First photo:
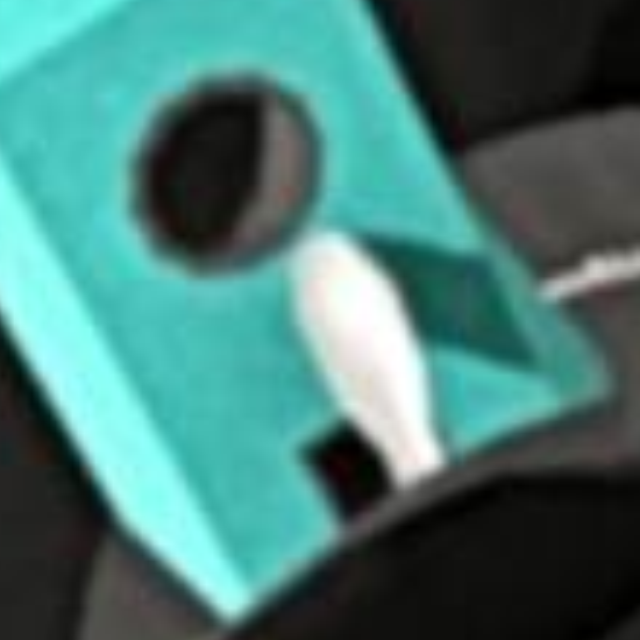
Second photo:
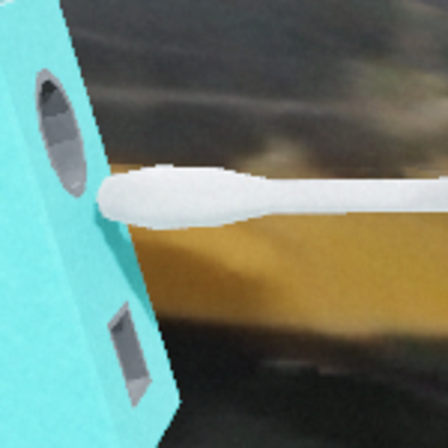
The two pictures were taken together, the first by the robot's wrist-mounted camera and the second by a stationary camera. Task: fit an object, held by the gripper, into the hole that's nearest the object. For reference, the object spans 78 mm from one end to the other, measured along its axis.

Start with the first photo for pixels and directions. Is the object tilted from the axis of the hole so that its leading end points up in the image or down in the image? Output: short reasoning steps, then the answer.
Leading end at (319, 249)
10 mm back along its center line: (373, 365)
If it were straight, that would be at (409, 308)
The difference has a component of 54.5 px down in the image
At about 19.75 px/mm, that's 54.5 / 19.75 = 2.8 mm
Its tail end leans asin(2.8 / 10) = 16° that way, so its leading end points up in the image
Answer: Up
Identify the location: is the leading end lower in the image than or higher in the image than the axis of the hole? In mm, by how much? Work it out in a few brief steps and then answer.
Leading end at (319, 249), hole at (227, 175)
Gap along the axis ≈ 0.5 mm
Pushed straight in, it lands at (316, 247)
Its miss has a component of 85.0 px down in the image
Scale that way ≈ 19.16 px/mm
Offset = 85.0 / 19.16 = 4.4 mm
Answer: 4.4 mm lower
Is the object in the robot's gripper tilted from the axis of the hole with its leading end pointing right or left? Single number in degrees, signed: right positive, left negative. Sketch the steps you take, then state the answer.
Leading end at (319, 249)
10 mm back along its center line: (373, 365)
If it were straight, that would be at (409, 308)
The difference has a component of 32.3 px left
At about 19.14 px/mm, that's 32.3 / 19.14 = 1.7 mm
Its tail end leans asin(1.7 / 10) = 10° that way, so its leading end points right
Answer: 10
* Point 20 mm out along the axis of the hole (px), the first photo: (409, 294)
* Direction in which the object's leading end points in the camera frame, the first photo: [-0.29, -0.60, 0.74]
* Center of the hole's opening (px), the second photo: (61, 133)
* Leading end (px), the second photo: (96, 198)
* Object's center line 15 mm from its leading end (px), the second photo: (266, 196)
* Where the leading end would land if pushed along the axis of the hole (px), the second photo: (91, 199)
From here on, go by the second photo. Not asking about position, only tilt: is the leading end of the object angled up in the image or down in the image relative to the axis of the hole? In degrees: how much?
12 deg up
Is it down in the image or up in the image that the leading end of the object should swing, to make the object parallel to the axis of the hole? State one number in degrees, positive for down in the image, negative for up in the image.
12
